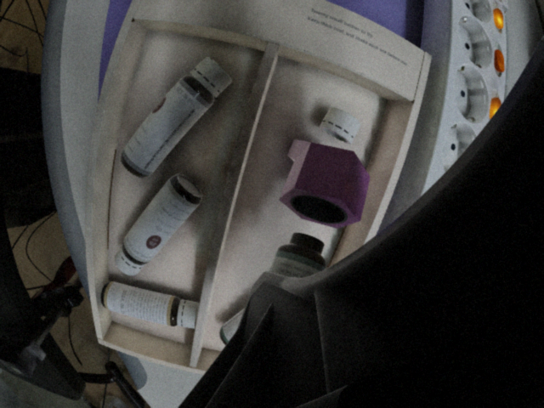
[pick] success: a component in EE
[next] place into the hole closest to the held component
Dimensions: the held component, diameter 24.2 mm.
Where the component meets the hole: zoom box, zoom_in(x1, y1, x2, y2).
zoom_in(250, 190, 360, 300)
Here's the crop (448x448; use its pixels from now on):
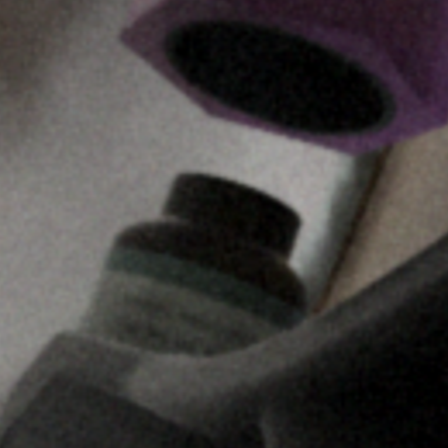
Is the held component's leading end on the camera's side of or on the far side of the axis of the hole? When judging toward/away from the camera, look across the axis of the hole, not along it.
far side
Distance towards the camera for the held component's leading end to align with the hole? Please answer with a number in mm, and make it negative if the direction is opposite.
5.8
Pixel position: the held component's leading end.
(236, 202)
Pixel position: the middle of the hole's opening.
(278, 82)
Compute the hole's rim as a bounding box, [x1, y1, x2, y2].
[174, 25, 385, 132]
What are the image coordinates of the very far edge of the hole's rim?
(266, 119)
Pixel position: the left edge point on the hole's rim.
(174, 48)
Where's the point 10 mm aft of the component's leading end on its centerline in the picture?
(208, 282)
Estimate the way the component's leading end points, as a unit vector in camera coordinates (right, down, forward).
[0.36, -0.87, 0.34]
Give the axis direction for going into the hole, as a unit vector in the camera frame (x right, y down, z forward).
[0.35, -0.87, 0.34]
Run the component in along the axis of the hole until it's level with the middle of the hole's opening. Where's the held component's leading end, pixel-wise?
(270, 99)
